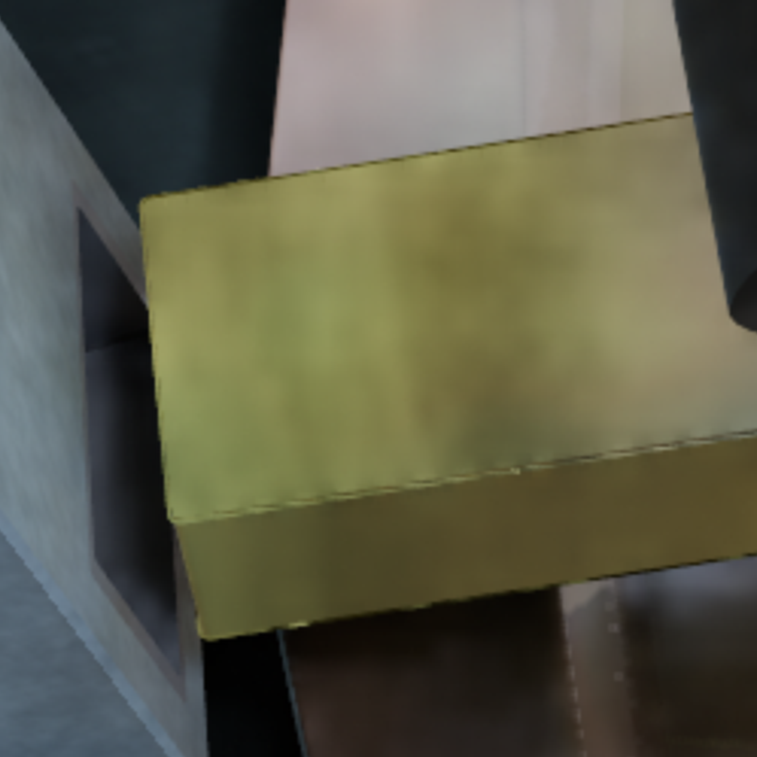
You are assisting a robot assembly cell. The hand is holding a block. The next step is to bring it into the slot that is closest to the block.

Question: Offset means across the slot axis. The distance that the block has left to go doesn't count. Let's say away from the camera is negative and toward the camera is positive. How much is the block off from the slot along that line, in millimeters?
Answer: +2.2 mm

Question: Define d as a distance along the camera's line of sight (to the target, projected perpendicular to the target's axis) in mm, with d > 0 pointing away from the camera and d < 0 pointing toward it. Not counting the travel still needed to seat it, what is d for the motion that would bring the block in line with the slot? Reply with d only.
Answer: 2.2

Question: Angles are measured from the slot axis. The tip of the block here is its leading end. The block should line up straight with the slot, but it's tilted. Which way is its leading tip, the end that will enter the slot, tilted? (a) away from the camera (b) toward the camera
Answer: b

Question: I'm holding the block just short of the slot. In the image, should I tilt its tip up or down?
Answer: Down
